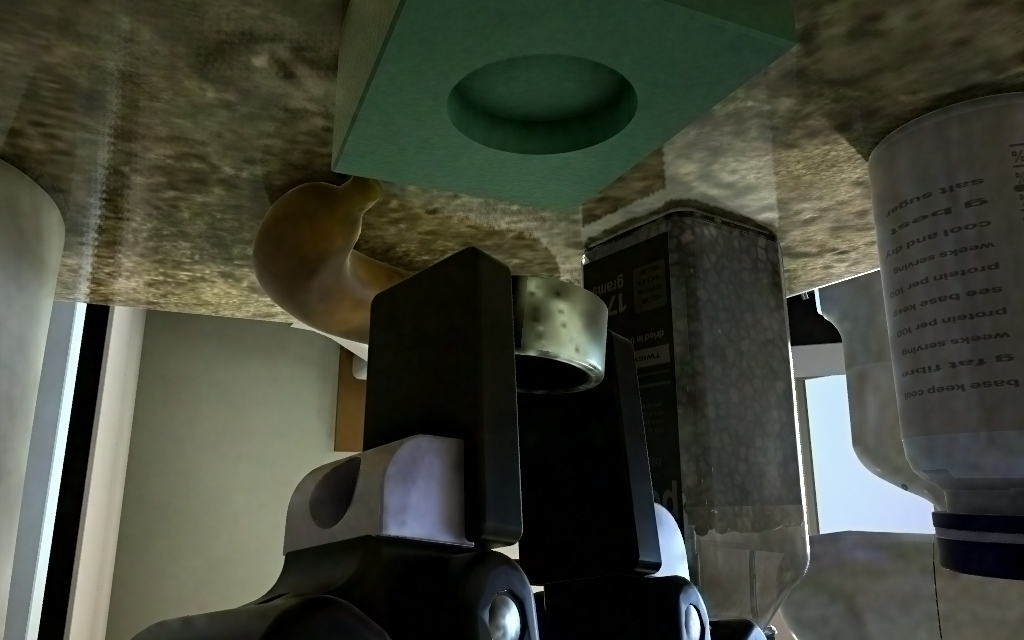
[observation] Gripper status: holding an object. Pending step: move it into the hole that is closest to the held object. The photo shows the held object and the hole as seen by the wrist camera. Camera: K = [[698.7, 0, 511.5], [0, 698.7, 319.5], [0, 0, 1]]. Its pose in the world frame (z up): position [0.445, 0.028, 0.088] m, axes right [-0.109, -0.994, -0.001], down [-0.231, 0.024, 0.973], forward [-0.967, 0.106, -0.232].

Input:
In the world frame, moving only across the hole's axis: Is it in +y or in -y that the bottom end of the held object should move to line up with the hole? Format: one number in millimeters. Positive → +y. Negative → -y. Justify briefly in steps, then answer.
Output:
Move right ≈ 2.0 mm, along [-0.07, -1.00, 0.00]
Move away from the camera ≈ -4.5 mm, along [-1.00, 0.07, 0.00]
y: 2.0 × -1.0 + -4.5 × 0.07 = -2.3 mm
Answer: -2.3
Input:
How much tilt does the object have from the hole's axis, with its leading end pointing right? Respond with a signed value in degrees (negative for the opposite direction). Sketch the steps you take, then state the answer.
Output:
Leading end at [529, 305]
10 mm back along its center line: [523, 367]
If it were straight, that would be at [530, 369]
The difference has a component of 6.5 px left
At about 6.69 px/mm, that's 6.5 / 6.69 = 1.0 mm
Its back end leans asin(1.0 / 10) = 6° that way, so its leading end points right
Answer: +6
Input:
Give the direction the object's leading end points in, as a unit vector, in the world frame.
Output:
[-0.12, -0.09, -0.99]
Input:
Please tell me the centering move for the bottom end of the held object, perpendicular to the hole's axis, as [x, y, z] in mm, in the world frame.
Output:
[4.3, -2.4, 0.0]
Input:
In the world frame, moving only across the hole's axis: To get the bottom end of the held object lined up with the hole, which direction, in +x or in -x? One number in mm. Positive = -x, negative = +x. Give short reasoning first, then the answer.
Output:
Move right ≈ 2.0 mm, along [-0.07, -1.00, 0.00]
Move away from the camera ≈ -4.5 mm, along [-1.00, 0.07, 0.00]
x: 2.0 × -0.07 + -4.5 × -1.0 = 4.4 mm
Answer: -4.4
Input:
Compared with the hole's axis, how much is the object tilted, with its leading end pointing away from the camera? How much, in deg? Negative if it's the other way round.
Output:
+6
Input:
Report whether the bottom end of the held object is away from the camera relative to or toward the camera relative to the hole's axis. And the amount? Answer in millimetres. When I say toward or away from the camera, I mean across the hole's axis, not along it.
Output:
away, 4.5 mm
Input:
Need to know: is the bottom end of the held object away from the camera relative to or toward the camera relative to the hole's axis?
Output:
away
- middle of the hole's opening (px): [541, 110]
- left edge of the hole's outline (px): [447, 112]
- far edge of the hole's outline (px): [541, 154]
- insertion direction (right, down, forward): [0.00, -0.97, 0.23]
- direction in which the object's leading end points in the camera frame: [0.10, -0.94, 0.33]
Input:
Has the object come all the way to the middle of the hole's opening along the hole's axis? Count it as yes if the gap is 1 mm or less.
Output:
no
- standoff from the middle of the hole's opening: 30.5 mm
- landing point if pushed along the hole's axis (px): [529, 125]
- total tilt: 8°
